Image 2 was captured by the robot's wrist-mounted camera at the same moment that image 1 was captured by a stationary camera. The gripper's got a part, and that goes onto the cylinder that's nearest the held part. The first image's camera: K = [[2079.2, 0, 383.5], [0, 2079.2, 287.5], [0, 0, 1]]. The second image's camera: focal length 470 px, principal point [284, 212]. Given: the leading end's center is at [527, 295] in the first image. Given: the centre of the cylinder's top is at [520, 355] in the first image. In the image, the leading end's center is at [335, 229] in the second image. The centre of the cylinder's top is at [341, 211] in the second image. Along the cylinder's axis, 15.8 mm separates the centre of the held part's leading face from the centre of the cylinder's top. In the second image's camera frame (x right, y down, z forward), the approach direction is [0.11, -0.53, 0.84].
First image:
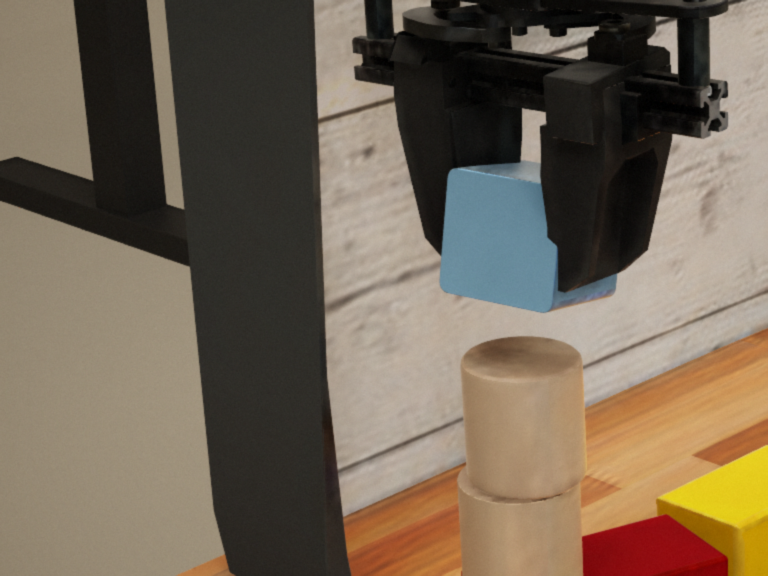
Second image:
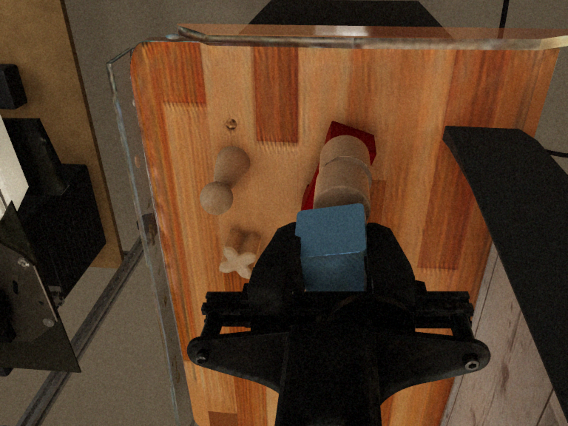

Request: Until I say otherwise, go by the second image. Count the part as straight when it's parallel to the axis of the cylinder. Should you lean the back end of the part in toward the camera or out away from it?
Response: toward
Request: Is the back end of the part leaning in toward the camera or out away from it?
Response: away
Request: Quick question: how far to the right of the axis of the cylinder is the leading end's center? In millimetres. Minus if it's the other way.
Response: -2.8
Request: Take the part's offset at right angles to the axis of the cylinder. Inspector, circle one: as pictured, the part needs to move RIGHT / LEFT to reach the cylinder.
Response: Right
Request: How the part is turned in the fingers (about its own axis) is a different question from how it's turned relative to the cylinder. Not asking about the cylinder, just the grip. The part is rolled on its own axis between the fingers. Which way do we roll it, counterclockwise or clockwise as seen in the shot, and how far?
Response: Clockwise, 8°
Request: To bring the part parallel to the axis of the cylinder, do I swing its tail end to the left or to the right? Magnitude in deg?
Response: 1° left
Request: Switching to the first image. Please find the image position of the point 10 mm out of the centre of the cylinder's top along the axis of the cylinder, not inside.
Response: [519, 316]
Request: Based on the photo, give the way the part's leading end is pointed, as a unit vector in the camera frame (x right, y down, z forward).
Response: [-0.07, 0.98, 0.20]
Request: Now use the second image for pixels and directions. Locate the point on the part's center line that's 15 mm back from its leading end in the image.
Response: [335, 253]
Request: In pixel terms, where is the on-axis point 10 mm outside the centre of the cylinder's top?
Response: [341, 222]
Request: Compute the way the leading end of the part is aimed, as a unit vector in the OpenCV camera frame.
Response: [0.08, -0.68, 0.72]
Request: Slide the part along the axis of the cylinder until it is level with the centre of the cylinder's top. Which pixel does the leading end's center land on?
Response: [335, 211]
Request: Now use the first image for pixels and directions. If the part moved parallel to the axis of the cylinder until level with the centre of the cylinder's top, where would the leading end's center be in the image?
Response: [529, 358]
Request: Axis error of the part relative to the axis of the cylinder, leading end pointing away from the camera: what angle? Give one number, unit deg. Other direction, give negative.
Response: -9
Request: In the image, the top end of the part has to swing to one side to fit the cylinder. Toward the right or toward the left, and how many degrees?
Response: Toward the left, 7°
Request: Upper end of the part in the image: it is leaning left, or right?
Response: right
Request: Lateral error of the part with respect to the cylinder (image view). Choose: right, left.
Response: Right
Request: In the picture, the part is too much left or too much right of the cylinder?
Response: Too much right
